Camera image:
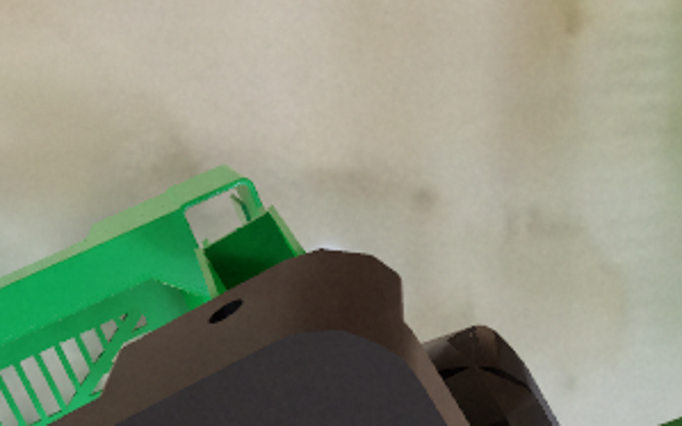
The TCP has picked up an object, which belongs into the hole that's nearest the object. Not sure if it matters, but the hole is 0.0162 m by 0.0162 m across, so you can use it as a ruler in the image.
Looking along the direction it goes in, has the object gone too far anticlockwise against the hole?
Yes
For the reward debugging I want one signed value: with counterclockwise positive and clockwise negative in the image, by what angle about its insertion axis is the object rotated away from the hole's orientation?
7°
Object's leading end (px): (249, 253)
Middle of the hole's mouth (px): (228, 228)
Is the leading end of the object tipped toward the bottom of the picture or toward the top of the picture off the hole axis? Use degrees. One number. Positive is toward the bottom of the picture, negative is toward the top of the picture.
-2
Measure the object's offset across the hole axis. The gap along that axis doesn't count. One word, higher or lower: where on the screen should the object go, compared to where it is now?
higher
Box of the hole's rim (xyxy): [182, 182, 273, 273]
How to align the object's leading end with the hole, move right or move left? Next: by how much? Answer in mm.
Left, 1.6 mm
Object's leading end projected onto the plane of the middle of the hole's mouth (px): (236, 239)
